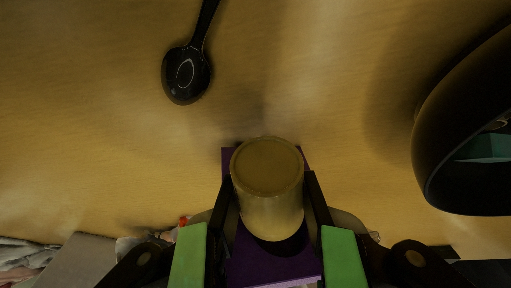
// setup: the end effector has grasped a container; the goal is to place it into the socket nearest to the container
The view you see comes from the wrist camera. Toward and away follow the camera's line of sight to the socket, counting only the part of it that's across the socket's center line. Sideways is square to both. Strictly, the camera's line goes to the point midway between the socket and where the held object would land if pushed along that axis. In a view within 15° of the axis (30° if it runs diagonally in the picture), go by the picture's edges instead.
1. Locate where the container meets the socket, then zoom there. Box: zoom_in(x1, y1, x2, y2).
zoom_in(200, 128, 360, 288)
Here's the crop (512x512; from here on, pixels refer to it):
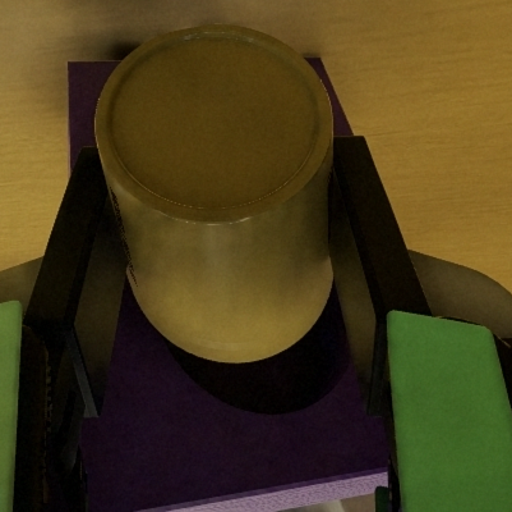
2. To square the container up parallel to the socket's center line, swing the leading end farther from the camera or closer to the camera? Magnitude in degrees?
closer, 8°
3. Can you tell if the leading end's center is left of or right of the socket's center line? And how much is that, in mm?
left, 9.4 mm
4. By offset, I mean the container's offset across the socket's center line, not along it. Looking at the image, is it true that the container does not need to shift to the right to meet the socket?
No
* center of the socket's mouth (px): (253, 289)
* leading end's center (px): (227, 246)
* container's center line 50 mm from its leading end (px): (210, 109)
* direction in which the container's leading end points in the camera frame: [0.12, 0.68, 0.73]
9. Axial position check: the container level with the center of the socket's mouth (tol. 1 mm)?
no
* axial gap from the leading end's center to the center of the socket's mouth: 12.1 mm
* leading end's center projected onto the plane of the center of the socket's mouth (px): (217, 269)
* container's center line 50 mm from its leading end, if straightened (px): (290, 105)
